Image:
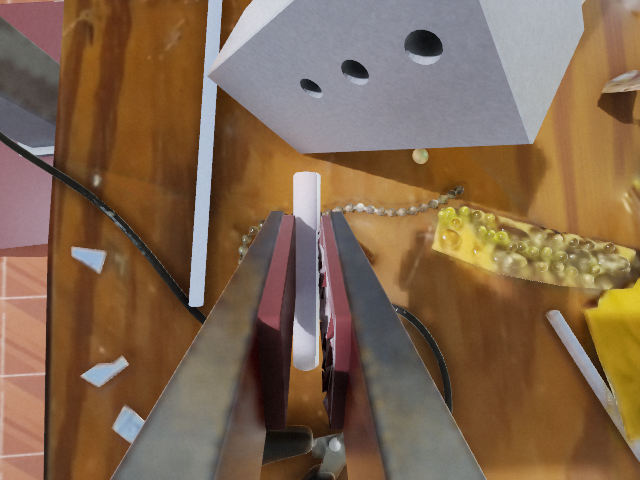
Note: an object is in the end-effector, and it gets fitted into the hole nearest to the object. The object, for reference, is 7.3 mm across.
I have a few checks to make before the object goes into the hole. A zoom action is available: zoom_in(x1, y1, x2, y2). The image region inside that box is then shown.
zoom_in(150, 0, 460, 310)
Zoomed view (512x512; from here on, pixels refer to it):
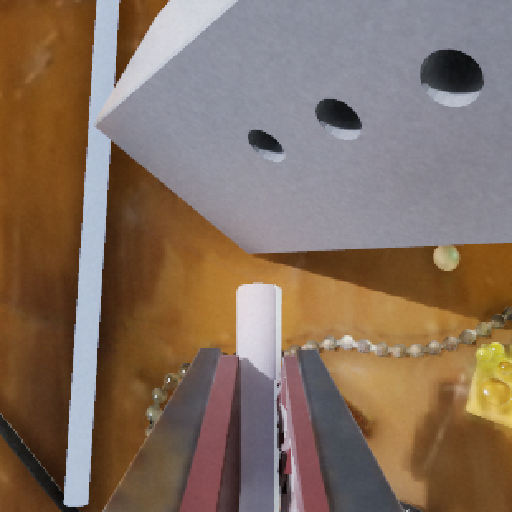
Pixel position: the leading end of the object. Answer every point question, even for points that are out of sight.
(259, 287)
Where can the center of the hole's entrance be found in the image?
(338, 120)
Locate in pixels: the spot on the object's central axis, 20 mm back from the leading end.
(258, 408)
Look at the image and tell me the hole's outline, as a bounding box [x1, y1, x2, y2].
[315, 98, 361, 140]
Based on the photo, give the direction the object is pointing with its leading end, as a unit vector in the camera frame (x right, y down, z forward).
[0.01, -1.00, -0.06]
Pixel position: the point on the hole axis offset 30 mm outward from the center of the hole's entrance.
(262, 263)
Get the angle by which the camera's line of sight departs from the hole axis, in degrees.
55
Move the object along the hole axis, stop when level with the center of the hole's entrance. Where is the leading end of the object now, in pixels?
(353, 109)
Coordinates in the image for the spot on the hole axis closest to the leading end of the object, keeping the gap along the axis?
(248, 289)
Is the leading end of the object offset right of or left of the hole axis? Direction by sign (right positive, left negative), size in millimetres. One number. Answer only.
1.4
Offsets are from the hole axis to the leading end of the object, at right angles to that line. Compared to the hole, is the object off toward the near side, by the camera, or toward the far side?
Toward the near side, 4.4 mm.
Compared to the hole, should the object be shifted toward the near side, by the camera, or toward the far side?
Toward the far side, 4.4 mm.
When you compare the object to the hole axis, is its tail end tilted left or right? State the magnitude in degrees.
28 degrees right
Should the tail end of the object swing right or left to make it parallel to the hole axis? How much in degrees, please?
28 degrees left
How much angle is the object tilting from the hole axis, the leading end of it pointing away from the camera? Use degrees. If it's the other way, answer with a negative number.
-5
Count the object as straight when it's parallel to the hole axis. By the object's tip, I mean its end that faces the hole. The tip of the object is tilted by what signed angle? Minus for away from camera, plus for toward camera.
+5°
